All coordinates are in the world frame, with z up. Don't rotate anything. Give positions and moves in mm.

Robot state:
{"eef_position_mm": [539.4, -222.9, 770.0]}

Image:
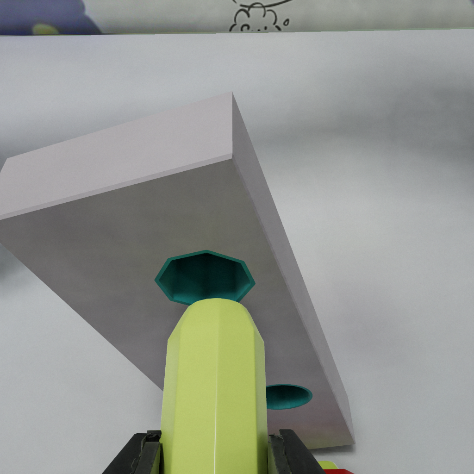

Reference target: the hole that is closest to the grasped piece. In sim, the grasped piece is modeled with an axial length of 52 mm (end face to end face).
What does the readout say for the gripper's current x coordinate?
539.4 mm
